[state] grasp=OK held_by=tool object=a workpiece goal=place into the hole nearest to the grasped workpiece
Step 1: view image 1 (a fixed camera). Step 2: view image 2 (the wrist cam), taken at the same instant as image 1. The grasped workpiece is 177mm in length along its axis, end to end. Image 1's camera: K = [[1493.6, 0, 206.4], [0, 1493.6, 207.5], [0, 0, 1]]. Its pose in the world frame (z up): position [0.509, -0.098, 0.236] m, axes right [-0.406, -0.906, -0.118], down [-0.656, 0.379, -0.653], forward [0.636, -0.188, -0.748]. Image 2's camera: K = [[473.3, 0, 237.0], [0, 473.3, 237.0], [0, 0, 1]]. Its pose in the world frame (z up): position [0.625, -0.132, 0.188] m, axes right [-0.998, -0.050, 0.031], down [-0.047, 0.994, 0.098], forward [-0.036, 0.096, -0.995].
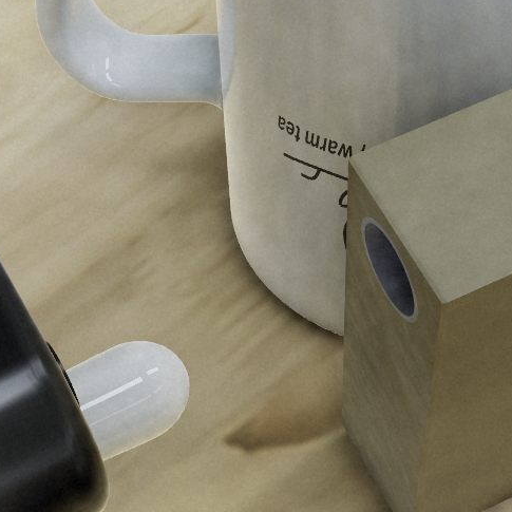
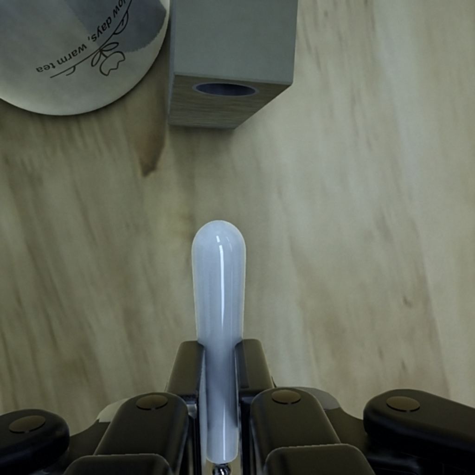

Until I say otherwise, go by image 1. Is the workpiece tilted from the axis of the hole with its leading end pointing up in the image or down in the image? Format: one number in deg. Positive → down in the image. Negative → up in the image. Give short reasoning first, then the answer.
Leading end at (184, 368)
10 mm back along its center line: (118, 399)
If it were straight, that would be at (117, 397)
The difference has a component of 1.6 px down in the image
At about 7.47 px/mm, that's 1.6 / 7.47 = 0.2 mm
Its tail end leans asin(0.2 / 10) = 1° that way, so its leading end points up in the image
=> -1
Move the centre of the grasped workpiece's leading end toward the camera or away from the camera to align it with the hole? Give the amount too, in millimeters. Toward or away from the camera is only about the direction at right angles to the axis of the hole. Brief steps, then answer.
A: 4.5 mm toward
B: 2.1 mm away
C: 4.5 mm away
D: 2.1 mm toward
Image 1: leading end at (184, 368), hole at (389, 269)
Image 2: leading end at (218, 220), hole at (225, 89)
Let g be the gap along the axis, d the offset away from image 1's camera, and s the offset downward in image 1
s ≈ 1.1 mm
In image 1 it looks 30.7 mm out along the axis: 0.96 g + 0.28 d = 30.7
In image 2 it looks -0.3 mm across the axis (right is positive): -0.57 d + 0.82 s = -0.3
Solving: g = 31.4 mm, d = 2.1 mm
=> D
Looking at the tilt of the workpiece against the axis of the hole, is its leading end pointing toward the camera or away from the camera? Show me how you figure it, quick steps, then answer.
If it were straight, the workpiece would be seen about 82° from end-on
It's seen about 78° from end-on
Its tail end leans 82 - 78 = 4° toward the camera, so its leading end points away from the camera
=> Away
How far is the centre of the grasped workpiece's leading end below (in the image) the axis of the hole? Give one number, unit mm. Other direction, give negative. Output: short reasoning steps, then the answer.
Leading end at (184, 368), hole at (389, 269)
Gap along the axis ≈ 31.4 mm
Pushed straight in, it lands at (388, 278)
Its miss has a component of 8.2 px down in the image
Scale that way ≈ 7.21 px/mm
Offset = 8.2 / 7.21 = 1.1 mm
=> +1.1
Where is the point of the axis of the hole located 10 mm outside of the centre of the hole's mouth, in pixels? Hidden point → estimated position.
(324, 297)
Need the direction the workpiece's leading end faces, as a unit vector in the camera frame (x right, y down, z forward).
[0.89, -0.39, 0.26]
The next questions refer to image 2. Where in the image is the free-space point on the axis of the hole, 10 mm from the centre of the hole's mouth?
(223, 132)
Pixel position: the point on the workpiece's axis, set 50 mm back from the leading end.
(220, 416)
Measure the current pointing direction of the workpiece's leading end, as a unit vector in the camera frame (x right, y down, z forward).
[-0.01, -1.00, -0.05]
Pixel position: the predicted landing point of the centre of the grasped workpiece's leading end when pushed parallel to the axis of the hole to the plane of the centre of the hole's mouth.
(224, 91)
